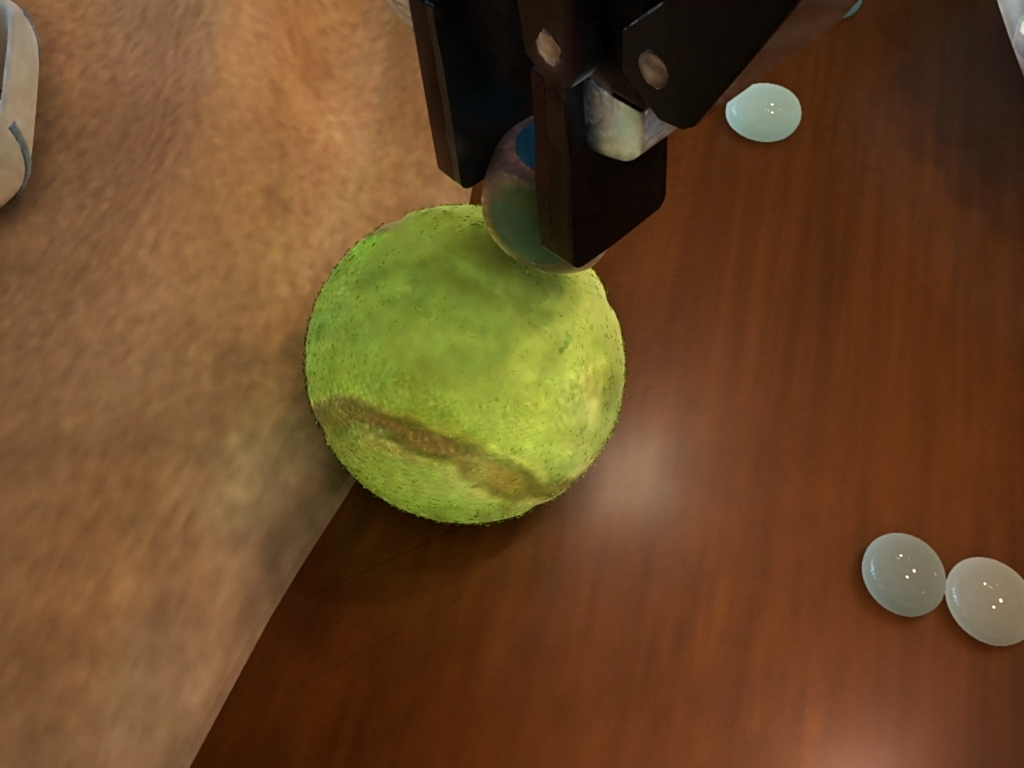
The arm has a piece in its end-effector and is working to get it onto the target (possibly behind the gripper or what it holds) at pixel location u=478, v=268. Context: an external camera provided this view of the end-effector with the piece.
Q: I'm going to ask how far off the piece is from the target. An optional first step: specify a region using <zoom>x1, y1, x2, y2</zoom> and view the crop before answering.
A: <zoom>420, 60, 750, 390</zoom>
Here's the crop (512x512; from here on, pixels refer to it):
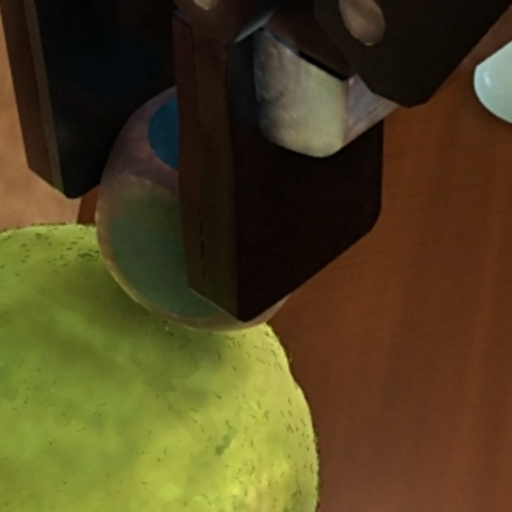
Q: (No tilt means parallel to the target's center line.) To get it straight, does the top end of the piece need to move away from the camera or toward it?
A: Toward
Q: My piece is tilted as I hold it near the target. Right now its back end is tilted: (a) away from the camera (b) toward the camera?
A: a
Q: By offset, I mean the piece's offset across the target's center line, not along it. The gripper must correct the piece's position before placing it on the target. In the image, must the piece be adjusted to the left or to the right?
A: To the left
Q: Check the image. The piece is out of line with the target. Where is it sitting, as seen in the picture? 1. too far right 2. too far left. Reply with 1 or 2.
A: 1
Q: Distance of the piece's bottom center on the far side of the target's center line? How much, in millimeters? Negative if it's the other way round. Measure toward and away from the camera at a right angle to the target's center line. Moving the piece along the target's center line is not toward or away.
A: 6
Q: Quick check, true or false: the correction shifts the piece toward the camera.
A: True
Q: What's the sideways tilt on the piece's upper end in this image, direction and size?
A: Left, 11°
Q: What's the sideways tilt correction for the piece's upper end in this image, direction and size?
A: Right, 11°
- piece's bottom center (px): (208, 274)
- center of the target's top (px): (90, 323)
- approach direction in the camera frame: [-0.12, 0.53, 0.84]
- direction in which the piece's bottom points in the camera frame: [0.05, 0.62, 0.78]
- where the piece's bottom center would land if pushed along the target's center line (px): (201, 304)
